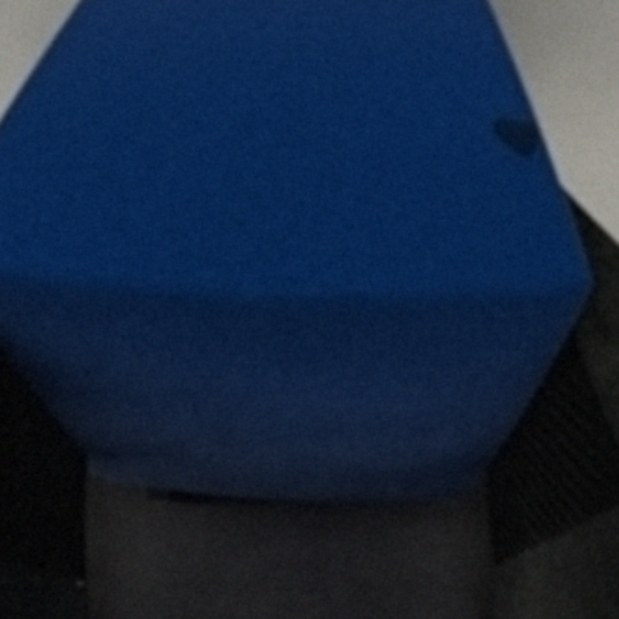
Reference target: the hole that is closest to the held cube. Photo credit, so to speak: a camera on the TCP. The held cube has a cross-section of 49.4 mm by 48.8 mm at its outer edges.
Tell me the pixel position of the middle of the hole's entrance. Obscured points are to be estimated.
(306, 372)

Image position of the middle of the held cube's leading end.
(290, 343)

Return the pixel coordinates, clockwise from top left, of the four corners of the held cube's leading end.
(164, 218), (439, 220), (467, 498), (96, 479)

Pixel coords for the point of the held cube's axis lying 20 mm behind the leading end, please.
(281, 264)

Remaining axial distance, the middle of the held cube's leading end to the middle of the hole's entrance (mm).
16 mm

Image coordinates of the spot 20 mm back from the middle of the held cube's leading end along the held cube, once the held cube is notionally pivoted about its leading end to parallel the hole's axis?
(280, 251)

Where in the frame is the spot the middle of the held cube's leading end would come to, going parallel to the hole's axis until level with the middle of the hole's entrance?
(296, 398)

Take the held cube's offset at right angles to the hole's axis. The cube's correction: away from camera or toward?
Away from the camera.

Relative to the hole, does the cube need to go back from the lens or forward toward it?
Back from the lens, 5 mm.

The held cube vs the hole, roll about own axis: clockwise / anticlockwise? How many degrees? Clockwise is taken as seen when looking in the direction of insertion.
4° clockwise

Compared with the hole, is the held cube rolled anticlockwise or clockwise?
Clockwise

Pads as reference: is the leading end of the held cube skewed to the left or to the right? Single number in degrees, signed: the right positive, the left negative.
1

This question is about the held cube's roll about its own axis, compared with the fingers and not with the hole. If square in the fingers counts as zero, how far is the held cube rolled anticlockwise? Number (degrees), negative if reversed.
-7

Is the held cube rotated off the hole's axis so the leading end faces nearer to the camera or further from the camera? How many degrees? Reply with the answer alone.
6° further

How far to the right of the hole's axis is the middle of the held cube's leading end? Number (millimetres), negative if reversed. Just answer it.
-2

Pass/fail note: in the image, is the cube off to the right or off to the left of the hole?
Off to the left
